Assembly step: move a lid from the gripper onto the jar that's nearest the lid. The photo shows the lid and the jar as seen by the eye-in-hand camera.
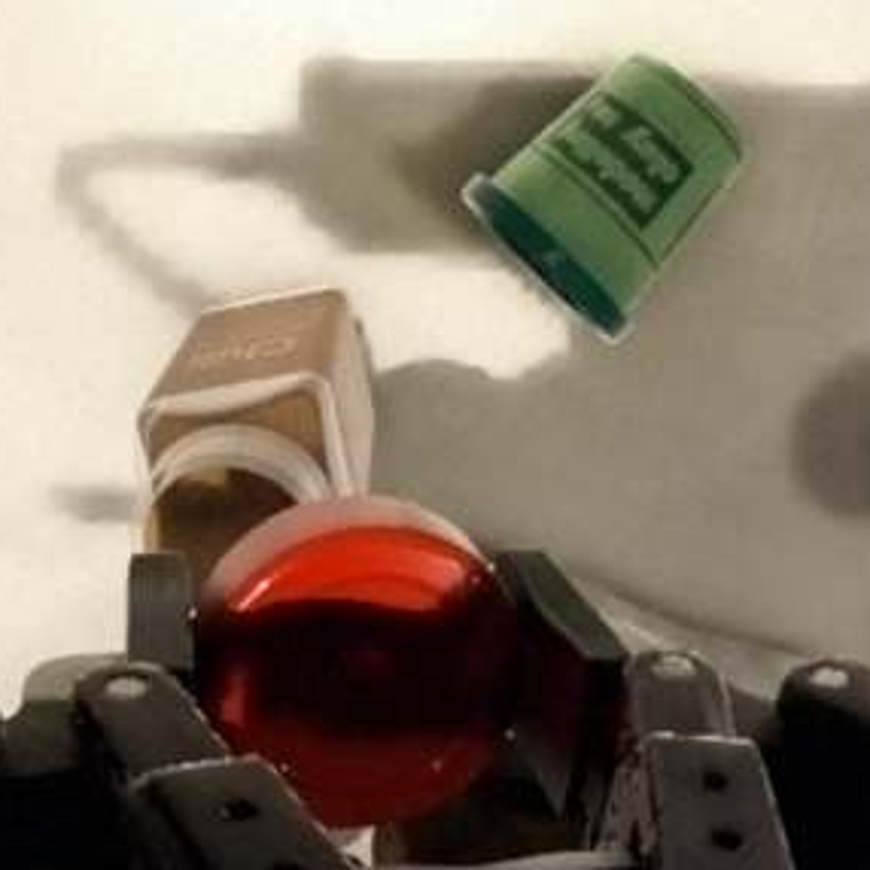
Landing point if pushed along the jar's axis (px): [366, 484]
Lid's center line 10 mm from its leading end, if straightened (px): [341, 683]
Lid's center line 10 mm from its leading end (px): [359, 674]
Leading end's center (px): [346, 644]
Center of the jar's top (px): [227, 545]
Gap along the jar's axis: 56 mm
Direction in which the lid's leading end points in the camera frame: [0.00, -0.21, 0.98]
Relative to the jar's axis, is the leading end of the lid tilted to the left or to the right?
Left
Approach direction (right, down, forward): [0.23, -0.34, 0.91]
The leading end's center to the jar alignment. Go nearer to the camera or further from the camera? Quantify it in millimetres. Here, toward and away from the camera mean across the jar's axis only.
19 mm further
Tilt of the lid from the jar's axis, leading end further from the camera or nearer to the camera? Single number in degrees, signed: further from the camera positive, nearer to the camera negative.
10.7
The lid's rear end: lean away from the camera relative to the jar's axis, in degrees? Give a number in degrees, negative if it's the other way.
-10.7
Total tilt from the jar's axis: 15.8°
